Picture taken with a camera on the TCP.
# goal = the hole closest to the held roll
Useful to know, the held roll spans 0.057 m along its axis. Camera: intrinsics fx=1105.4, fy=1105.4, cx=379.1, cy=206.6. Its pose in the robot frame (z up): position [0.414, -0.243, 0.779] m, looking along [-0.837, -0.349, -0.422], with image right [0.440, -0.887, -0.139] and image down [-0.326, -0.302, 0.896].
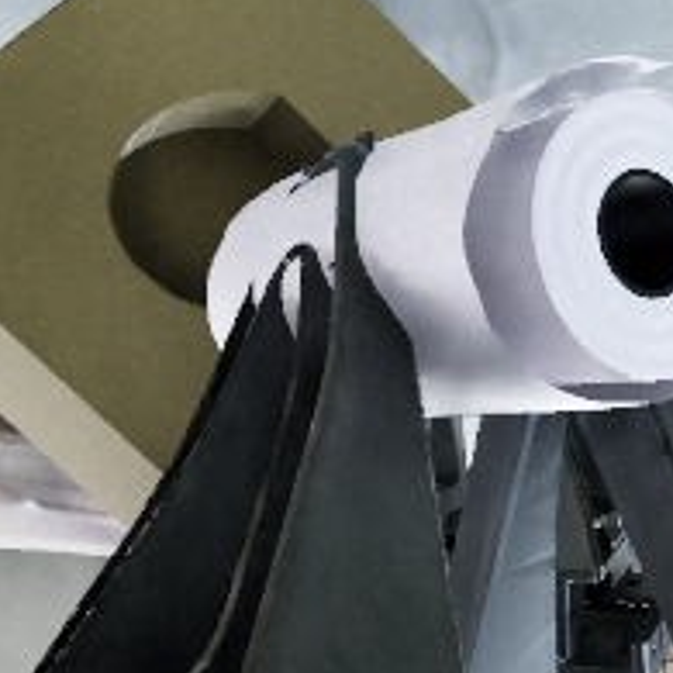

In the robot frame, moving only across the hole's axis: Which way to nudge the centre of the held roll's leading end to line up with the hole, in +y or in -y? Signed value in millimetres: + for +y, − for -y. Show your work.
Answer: Move right ≈ -7.8 mm, along [0.00, -0.99, -0.15]
Move down in the image ≈ -18.8 mm, along [0.00, -0.15, 0.99]
y: -7.8 × -0.99 + -18.8 × -0.15 = 10.5 mm
Answer: 10.5
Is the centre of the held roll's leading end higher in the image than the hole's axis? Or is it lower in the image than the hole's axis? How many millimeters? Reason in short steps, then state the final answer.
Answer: Leading end at (339, 293), hole at (242, 202)
Gap along the axis ≈ 19.7 mm
Pushed straight in, it lands at (285, 327)
Its miss has a component of 118.0 px down in the image
Scale that way ≈ 6.29 px/mm
Offset = 118.0 / 6.29 = 18.8 mm
Answer: 18.8 mm lower
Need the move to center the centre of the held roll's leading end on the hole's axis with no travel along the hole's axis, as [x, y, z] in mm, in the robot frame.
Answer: [0.0, 10.6, -17.3]
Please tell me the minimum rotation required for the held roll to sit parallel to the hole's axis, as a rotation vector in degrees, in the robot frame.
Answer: [0, 8, 6]
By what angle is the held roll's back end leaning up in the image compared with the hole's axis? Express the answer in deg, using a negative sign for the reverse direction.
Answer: -9
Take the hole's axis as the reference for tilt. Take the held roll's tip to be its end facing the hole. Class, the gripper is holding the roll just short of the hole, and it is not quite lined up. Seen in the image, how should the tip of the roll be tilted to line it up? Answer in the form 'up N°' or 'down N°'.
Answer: down 9°
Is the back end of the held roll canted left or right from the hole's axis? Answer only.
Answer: right
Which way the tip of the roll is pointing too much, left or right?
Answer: It points too much to the left.
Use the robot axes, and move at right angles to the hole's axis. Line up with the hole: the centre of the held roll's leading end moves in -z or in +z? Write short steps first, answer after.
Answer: Move right ≈ -7.8 mm, along [0.00, -0.99, -0.15]
Move down in the image ≈ -18.8 mm, along [0.00, -0.15, 0.99]
z: -7.8 × -0.15 + -18.8 × 0.99 = -17.4 mm
Answer: -z
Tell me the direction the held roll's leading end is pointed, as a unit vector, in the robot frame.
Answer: [-0.99, 0.10, -0.14]
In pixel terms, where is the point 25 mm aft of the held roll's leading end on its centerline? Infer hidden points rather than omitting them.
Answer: (442, 271)
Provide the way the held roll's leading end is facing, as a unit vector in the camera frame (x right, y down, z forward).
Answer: [-0.50, 0.17, 0.85]
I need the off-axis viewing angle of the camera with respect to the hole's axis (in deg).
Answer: 28
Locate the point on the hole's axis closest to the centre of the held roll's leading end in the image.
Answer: (290, 155)
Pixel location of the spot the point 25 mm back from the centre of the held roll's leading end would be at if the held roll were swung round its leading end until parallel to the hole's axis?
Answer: (428, 237)
